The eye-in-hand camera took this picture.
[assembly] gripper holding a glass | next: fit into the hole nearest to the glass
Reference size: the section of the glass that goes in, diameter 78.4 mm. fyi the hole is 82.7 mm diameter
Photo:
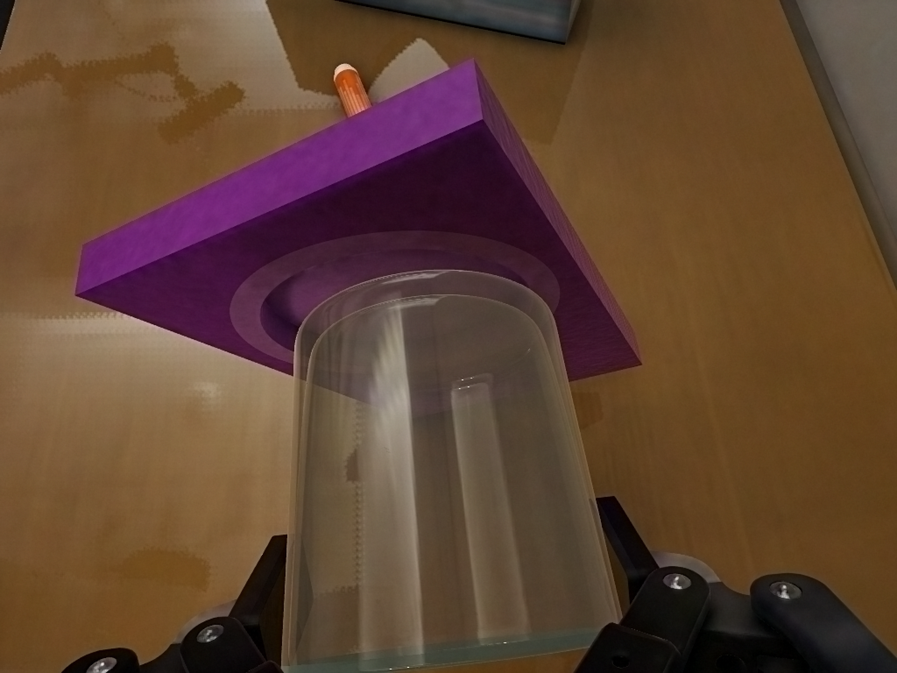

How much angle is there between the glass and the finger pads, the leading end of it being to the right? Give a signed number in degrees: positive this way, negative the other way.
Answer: 0
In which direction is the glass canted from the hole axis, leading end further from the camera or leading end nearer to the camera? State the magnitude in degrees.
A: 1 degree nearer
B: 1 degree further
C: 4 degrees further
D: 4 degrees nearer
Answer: C
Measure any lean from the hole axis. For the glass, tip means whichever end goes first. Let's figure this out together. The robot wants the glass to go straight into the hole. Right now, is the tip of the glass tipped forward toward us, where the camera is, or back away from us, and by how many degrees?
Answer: Back away from us, 4 degrees.
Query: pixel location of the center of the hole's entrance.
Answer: [400, 319]
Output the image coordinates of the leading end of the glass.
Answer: [425, 331]
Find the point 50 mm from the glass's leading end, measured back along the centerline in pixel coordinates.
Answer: [441, 495]
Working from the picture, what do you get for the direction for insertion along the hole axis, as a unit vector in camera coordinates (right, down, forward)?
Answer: [-0.10, -0.92, 0.38]
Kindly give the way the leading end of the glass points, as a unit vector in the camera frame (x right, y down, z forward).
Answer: [-0.10, -0.89, 0.44]
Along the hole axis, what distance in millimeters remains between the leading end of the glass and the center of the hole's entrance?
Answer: 4.5 mm
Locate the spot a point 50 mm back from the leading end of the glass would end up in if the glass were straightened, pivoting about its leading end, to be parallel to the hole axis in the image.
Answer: [440, 497]
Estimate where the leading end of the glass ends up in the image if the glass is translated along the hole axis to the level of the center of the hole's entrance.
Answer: [424, 318]
